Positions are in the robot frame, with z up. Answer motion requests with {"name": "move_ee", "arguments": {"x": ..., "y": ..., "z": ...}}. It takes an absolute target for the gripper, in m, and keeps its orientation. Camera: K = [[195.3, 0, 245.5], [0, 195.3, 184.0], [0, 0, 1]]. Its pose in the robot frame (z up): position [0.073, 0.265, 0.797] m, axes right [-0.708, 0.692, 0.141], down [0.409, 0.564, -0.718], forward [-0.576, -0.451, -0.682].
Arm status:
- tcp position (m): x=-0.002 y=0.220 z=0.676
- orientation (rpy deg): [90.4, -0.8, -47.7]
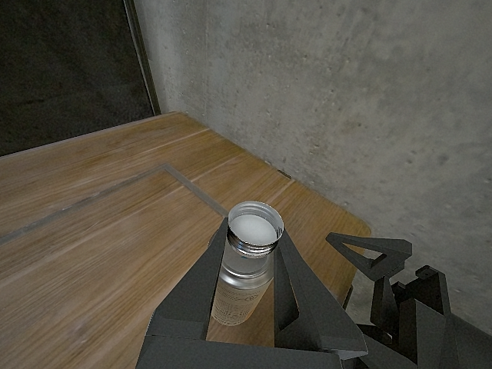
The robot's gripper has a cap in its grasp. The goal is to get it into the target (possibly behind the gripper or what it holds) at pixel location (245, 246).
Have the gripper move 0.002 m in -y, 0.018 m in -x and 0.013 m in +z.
{"name": "move_ee", "arguments": {"x": -0.020, "y": 0.218, "z": 0.689}}
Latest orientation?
[90.4, -0.8, -47.7]
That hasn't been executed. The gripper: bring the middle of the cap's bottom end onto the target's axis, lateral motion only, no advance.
{"name": "move_ee", "arguments": {"x": -0.008, "y": 0.214, "z": 0.676}}
